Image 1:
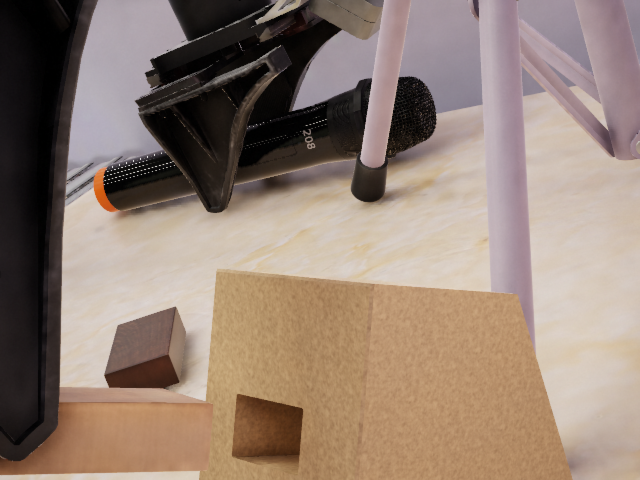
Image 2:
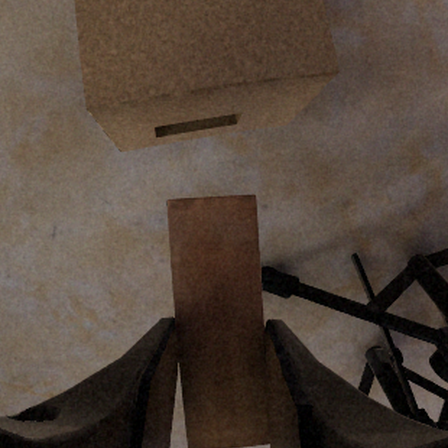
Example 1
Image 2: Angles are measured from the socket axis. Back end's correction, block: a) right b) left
a
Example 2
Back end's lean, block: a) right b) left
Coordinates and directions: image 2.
b
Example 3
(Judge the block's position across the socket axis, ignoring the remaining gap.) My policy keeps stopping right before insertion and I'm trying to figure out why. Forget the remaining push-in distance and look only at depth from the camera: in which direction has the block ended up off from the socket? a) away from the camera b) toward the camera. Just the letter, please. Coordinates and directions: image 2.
b
